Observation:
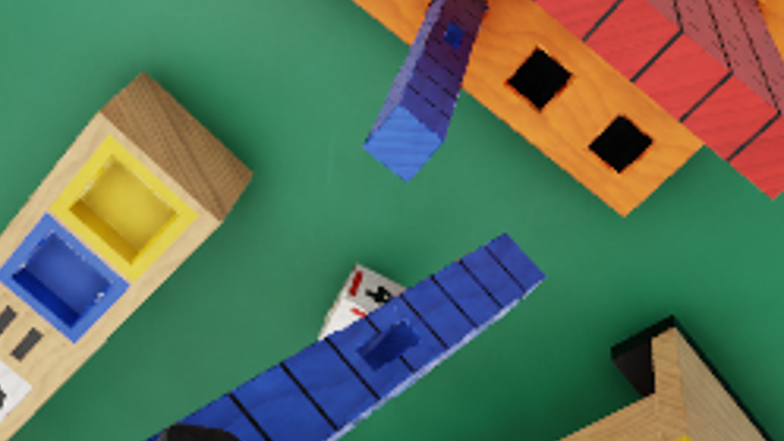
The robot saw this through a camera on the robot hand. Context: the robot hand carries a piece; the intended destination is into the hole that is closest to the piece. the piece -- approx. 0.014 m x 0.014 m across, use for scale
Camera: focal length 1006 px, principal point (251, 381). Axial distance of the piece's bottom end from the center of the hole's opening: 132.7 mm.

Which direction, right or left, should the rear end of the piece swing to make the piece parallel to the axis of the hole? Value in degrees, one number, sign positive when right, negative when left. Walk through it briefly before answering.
Leading end at (505, 273)
50 mm back along its center line: (413, 334)
If it were straight, that would be at (487, 396)
The difference has a component of 81.1 px left
At about 5.23 px/mm, that's 81.1 / 5.23 = 15.5 mm
Its rear end leans asin(15.5 / 50) = 18° that way, so its leading end points right
Final answer: 18
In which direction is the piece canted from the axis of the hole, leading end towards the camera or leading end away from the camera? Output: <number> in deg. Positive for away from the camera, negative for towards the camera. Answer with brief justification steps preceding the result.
Leading end at (505, 273)
50 mm back along its center line: (413, 334)
If it were straight, that would be at (487, 396)
The difference has a component of 41.7 px towards the camera
At about 4.27 px/mm, that's 41.7 / 4.27 = 9.8 mm
Its rear end leans asin(9.8 / 50) = 11° that way, so its leading end points away from the camera
Final answer: 11
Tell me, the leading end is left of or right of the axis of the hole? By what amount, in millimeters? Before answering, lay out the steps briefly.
Leading end at (505, 273), hole at (539, 79)
Gap along the axis ≈ 132.7 mm
Pushed straight in, it lands at (533, 85)
Its miss has a component of 5.5 px left
Scale that way ≈ 3.07 px/mm
Offset = 5.5 / 3.07 = 1.8 mm
Final answer: Left, 1.8 mm
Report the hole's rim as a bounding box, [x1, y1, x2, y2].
[503, 45, 575, 113]
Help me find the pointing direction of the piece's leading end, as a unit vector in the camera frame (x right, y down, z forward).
[0.55, -0.32, 0.77]
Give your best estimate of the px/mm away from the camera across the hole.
3.0
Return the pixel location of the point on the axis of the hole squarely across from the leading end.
(514, 266)
